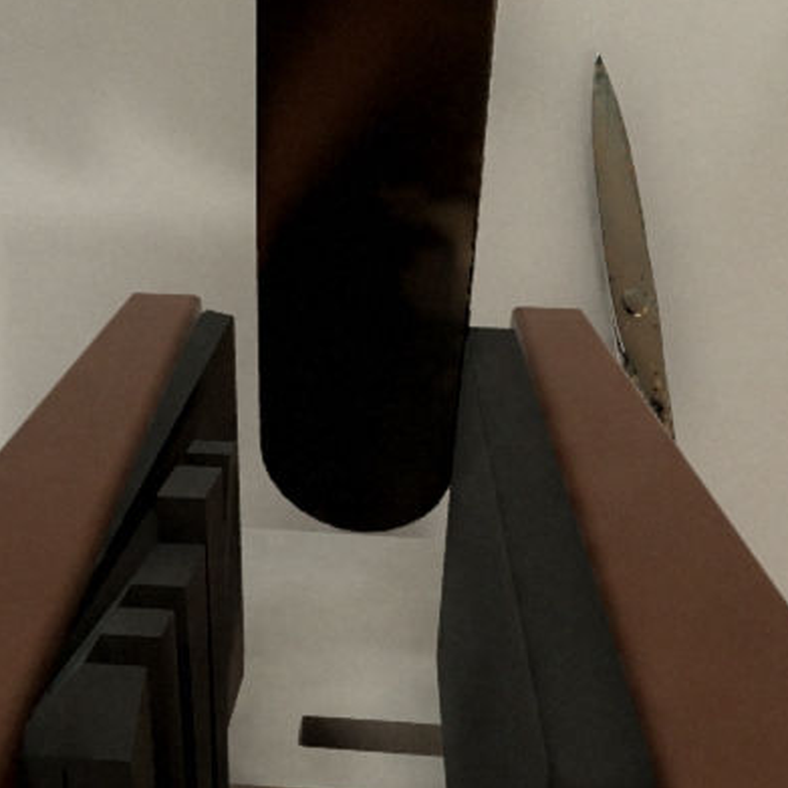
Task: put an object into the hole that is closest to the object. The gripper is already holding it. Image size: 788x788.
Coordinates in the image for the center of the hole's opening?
(395, 737)
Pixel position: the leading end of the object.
(354, 521)
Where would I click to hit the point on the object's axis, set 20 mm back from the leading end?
(366, 253)
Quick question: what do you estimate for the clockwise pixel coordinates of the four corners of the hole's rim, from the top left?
(301, 714), (491, 727), (495, 760), (296, 746)
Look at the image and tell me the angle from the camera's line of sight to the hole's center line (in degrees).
52°
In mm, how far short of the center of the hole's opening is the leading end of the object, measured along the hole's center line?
17.3 mm
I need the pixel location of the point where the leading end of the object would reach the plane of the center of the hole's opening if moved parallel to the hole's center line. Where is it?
(344, 735)
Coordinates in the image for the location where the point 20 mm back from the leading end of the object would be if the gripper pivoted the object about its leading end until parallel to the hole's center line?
(368, 226)
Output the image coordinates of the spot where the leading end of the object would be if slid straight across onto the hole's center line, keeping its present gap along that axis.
(410, 522)
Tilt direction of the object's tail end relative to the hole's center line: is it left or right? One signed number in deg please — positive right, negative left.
0
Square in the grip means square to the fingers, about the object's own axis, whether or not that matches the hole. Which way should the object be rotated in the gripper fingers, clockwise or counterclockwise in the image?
Counterclockwise
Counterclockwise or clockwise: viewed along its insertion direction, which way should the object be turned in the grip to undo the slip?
It should be turned counterclockwise in the grip.
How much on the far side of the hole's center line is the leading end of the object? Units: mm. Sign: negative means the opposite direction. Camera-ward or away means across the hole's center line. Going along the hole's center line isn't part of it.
-0.3
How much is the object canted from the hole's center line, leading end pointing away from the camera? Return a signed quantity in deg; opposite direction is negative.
14
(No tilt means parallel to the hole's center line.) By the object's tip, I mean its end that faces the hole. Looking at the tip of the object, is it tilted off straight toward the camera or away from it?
Away
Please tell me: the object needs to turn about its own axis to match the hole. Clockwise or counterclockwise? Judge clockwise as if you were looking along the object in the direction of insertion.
Counterclockwise
